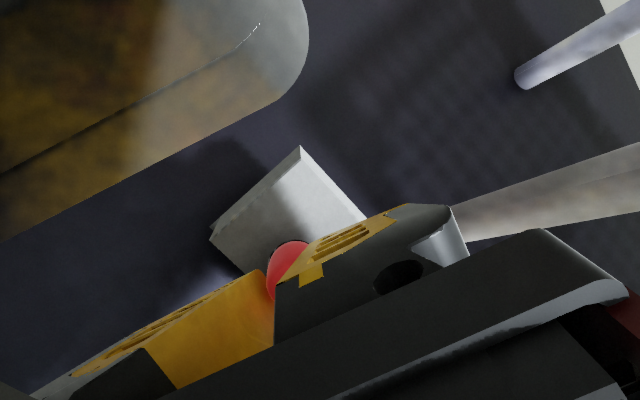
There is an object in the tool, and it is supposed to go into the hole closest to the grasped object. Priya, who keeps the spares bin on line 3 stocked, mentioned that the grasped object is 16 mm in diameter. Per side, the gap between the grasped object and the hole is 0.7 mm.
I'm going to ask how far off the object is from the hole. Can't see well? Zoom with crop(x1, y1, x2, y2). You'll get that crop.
crop(230, 190, 360, 320)
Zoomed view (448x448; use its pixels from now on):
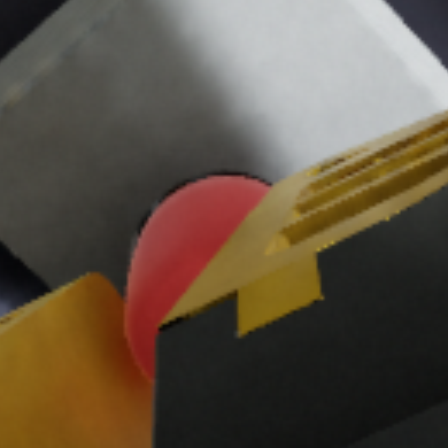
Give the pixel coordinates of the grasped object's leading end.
[229, 262]
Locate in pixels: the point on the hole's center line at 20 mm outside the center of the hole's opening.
[225, 364]
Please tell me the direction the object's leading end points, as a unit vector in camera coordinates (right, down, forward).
[-0.01, -0.23, 0.97]
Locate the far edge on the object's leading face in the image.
[230, 348]
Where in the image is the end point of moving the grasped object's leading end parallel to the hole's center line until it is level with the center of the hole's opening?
[228, 215]
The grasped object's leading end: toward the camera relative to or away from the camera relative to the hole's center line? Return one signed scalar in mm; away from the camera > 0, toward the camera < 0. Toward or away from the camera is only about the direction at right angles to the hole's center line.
-4.5
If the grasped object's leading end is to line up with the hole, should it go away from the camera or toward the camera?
Away
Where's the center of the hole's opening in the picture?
[224, 258]
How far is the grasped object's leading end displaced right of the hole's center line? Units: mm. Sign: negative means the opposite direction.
0.4
